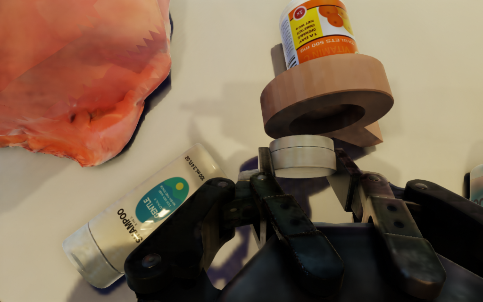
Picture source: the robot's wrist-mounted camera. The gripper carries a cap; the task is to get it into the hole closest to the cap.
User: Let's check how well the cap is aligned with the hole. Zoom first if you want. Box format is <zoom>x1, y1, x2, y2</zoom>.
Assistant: <zoom>190, 30, 380, 220</zoom>
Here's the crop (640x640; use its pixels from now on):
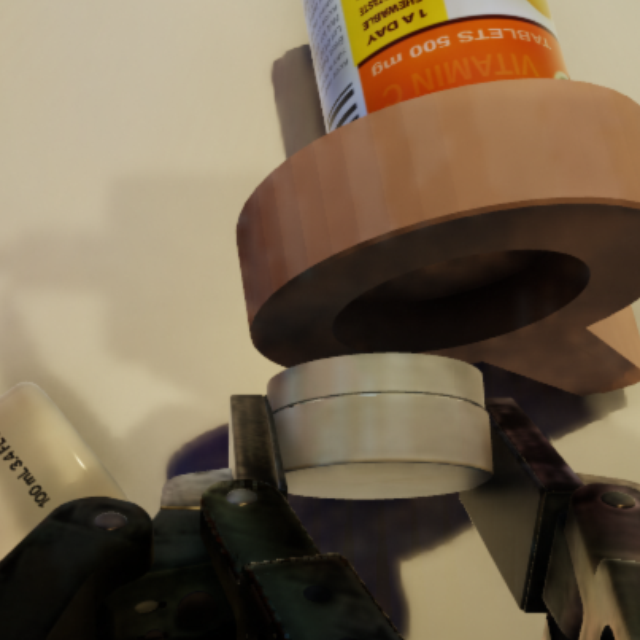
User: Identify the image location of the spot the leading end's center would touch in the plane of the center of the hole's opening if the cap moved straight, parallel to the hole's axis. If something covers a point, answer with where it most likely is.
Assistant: (363, 338)
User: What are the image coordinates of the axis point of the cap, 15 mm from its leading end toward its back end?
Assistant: (375, 467)
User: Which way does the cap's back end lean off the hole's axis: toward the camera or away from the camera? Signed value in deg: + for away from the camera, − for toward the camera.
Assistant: 0
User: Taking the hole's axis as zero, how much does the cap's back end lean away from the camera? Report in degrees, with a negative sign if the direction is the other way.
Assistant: 0
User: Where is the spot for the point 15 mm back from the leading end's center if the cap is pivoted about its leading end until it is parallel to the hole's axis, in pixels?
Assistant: (387, 465)
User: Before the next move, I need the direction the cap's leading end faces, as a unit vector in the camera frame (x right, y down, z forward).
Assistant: [0.01, -0.97, 0.25]
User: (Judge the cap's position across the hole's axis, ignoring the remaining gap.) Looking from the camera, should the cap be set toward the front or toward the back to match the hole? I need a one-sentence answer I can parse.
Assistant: It should be set toward the front.
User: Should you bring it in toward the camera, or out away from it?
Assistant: In toward the camera
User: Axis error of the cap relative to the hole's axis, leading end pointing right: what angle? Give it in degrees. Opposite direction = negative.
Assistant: 8
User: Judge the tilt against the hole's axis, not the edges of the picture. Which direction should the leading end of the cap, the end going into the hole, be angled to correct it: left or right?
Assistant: left
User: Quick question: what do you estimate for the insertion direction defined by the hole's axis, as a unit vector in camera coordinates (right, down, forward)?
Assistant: [-0.11, -0.95, 0.29]
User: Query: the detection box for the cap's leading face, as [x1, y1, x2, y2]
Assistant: [267, 352, 482, 410]
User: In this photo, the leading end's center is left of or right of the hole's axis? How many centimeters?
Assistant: Left, 1.67 cm
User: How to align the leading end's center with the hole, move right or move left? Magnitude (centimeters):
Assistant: Right, 1.67 cm
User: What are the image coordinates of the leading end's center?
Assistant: (372, 384)
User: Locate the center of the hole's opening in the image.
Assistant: (456, 308)
